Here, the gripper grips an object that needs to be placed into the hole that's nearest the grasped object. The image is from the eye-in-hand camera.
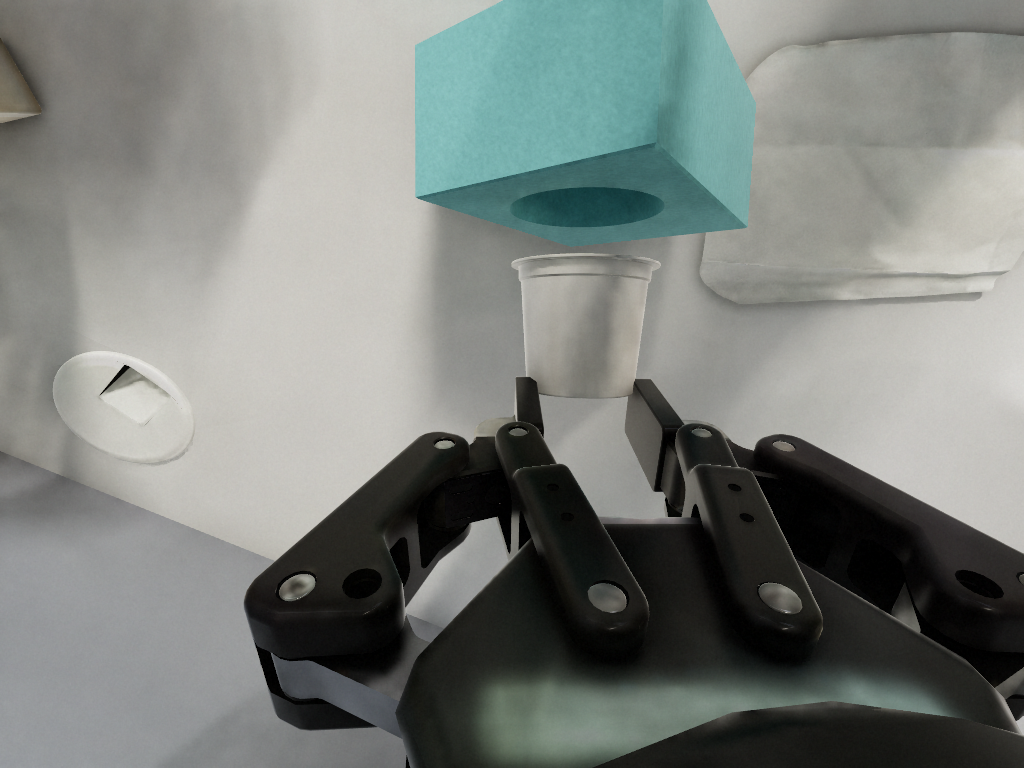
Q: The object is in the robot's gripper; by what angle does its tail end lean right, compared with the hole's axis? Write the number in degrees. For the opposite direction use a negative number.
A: 0
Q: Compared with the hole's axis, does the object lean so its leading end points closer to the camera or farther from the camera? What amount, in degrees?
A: 0°
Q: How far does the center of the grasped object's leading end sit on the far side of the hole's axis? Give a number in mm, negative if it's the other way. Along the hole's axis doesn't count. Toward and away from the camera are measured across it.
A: -6.8
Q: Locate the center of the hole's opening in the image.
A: [585, 210]
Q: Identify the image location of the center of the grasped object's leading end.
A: [584, 264]
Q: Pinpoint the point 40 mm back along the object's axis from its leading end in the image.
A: [579, 380]
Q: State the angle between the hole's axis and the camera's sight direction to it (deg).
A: 76°
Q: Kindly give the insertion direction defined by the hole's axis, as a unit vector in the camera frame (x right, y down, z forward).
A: [0.02, -0.99, -0.11]
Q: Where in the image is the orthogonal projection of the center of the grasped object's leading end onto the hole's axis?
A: [583, 267]
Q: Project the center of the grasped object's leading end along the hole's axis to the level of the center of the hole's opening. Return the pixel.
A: [586, 205]
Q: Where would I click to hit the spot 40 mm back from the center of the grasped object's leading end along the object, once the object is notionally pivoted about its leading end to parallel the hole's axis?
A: [580, 380]
